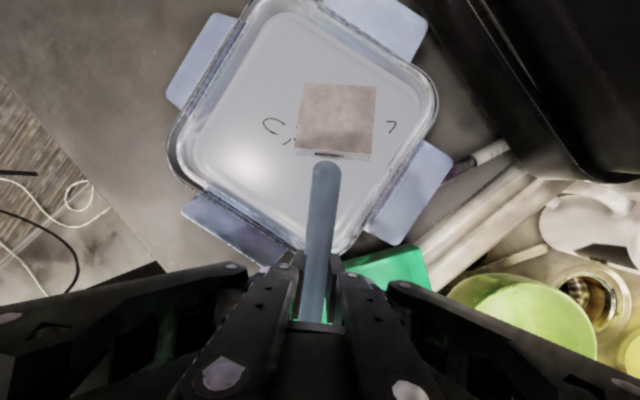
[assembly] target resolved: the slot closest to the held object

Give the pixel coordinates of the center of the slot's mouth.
(329, 155)
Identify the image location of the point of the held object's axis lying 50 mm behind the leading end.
(319, 240)
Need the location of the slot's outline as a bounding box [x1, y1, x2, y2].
[314, 152, 344, 157]
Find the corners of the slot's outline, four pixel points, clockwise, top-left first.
(314, 152), (344, 155), (344, 157), (314, 155)
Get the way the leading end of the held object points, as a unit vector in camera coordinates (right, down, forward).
[0.11, -0.95, 0.29]
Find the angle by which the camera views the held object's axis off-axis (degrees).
63 deg
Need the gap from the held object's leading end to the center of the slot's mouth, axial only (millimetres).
4.2 mm
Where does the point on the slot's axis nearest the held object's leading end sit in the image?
(328, 161)
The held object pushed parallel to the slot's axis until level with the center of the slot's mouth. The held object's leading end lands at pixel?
(329, 155)
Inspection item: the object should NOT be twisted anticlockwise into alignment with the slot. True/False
False
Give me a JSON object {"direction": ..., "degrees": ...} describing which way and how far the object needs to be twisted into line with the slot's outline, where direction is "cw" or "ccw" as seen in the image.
{"direction": "ccw", "degrees": 18}
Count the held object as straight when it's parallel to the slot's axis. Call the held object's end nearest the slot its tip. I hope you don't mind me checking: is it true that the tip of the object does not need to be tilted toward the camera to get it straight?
No
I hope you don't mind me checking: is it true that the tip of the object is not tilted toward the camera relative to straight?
Yes
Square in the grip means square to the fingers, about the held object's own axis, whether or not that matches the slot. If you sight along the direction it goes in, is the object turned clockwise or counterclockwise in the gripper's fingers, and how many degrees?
Clockwise, 14 degrees
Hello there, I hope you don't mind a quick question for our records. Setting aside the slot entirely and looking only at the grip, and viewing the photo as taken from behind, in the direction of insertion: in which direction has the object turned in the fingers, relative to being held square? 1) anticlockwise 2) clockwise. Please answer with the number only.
2
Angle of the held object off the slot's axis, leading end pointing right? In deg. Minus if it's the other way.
0
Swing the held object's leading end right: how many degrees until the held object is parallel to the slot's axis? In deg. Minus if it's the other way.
0
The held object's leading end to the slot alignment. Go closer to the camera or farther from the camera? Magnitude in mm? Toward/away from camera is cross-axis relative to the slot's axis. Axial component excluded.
Closer, 0.4 mm
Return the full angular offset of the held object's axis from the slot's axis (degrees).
5 deg
